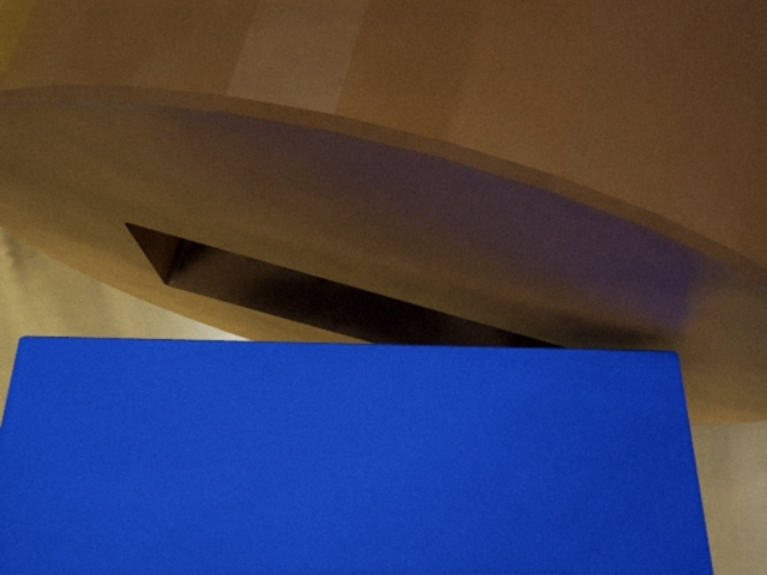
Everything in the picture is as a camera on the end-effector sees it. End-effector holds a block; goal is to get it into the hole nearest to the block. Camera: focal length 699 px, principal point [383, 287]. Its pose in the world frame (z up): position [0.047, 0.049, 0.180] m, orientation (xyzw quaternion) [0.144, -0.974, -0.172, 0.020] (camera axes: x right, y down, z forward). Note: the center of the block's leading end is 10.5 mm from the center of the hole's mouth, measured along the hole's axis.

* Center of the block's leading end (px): [353, 383]
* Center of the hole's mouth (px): [375, 322]
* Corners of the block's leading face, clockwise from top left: [15, 334], [682, 350], [579, 416], [114, 408]
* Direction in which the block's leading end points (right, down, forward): [0.00, -0.93, 0.38]
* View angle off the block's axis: 76 deg
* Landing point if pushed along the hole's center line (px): [376, 298]
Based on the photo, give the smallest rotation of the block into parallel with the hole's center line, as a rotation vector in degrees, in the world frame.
[-9, 7, -10]
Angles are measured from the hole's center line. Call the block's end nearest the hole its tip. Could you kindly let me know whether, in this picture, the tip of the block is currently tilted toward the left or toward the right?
The tip is tilted toward the left.
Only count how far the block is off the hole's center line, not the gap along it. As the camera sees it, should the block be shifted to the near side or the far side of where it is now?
the far side
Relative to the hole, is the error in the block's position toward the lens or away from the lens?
Toward the lens
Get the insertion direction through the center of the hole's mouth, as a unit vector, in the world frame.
[0.00, -0.83, -0.56]
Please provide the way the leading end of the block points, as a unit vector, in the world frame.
[0.22, -0.71, -0.67]
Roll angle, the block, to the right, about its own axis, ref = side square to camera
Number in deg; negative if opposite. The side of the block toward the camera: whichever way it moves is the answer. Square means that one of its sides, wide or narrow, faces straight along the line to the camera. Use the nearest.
1
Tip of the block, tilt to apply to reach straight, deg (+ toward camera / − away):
8°
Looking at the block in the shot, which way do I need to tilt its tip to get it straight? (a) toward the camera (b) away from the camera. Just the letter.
a
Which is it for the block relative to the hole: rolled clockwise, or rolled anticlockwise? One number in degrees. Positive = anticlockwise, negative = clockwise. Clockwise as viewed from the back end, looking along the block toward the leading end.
6
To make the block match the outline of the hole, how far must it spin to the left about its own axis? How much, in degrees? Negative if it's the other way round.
-6
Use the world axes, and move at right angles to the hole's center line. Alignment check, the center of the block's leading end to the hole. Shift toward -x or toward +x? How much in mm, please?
1.9 mm -x
